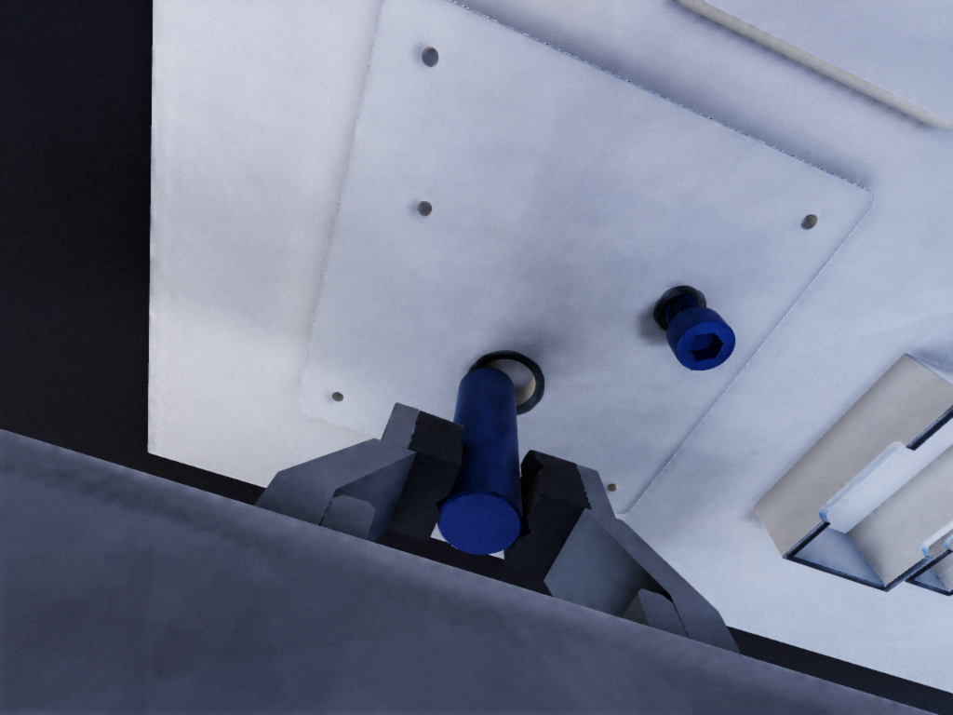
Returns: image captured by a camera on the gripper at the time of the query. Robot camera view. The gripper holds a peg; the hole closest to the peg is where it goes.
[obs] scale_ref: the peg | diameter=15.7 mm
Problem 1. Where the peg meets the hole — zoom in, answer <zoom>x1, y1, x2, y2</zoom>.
<zoom>380, 300, 670, 590</zoom>
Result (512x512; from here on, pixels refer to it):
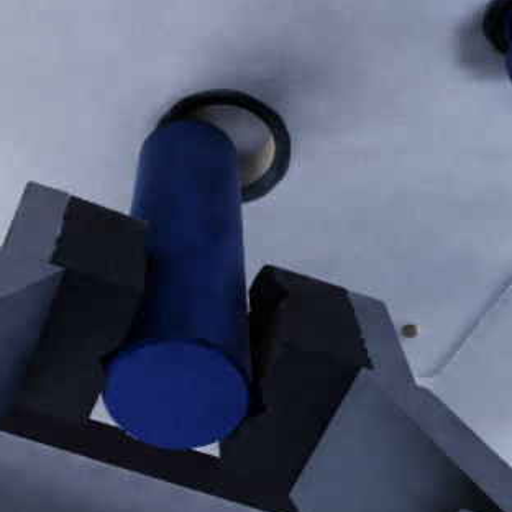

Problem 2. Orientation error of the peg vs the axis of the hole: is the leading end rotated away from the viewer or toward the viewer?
Away

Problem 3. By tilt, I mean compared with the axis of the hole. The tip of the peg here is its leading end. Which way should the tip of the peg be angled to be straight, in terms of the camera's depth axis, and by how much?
Toward the camera, 5°

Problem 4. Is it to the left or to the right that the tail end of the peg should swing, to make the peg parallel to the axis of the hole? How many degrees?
1 degree left

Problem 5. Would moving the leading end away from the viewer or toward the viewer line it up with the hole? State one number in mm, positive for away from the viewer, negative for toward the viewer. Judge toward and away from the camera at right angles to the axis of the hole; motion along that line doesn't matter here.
-0.1
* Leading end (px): (188, 162)
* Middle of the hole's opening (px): (221, 150)
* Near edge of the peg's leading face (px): (190, 117)
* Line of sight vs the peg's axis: 30 degrees
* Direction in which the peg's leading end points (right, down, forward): [0.04, -0.43, 0.90]
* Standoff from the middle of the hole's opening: 3.5 mm
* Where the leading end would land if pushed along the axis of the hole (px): (189, 149)
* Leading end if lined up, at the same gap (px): (220, 163)
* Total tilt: 5 degrees
